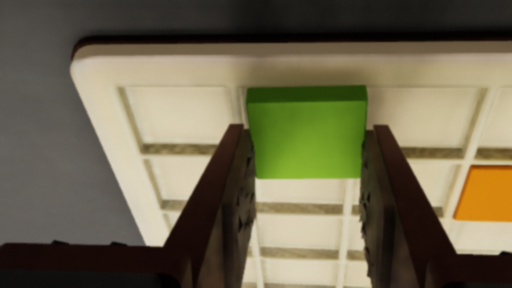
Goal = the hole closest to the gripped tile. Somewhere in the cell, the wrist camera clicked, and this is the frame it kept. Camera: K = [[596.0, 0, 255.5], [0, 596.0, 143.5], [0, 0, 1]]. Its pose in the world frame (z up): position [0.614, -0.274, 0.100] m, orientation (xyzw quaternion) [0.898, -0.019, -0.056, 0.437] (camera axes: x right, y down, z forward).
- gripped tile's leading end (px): (307, 128)
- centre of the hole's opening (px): (296, 124)
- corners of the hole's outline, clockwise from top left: (237, 85), (355, 87), (348, 158), (246, 155)
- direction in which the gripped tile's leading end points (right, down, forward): [0.06, -0.72, 0.69]
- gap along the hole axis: 5.1 mm
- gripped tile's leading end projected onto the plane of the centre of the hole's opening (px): (308, 112)

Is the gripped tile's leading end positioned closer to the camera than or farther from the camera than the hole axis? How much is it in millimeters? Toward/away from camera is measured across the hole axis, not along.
4.6 mm closer

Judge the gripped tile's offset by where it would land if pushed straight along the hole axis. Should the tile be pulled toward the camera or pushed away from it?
pushed

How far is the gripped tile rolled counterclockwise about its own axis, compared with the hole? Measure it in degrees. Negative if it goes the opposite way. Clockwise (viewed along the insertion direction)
2

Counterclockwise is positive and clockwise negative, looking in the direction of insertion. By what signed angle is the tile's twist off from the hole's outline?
+2°

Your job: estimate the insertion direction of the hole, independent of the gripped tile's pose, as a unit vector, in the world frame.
[0.00, 0.00, -1.00]

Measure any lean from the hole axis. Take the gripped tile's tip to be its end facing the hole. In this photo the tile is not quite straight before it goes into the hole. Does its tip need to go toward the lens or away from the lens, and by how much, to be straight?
Toward the lens, 6°

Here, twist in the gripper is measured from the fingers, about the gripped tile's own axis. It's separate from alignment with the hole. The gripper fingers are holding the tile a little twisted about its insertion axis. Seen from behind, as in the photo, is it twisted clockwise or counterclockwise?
Counterclockwise

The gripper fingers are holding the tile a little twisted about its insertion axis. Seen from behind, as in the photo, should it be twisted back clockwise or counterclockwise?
Clockwise

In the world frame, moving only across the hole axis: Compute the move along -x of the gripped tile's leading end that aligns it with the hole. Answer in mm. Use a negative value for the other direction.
2.9

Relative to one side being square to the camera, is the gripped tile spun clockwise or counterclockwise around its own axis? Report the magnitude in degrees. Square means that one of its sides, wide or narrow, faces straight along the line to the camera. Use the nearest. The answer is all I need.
2° counterclockwise

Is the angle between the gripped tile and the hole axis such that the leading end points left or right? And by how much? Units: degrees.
1° left

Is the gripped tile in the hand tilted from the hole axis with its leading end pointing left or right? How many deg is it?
1° left

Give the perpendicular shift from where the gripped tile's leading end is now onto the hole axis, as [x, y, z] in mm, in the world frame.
[-2.9, -4.5, 0.0]
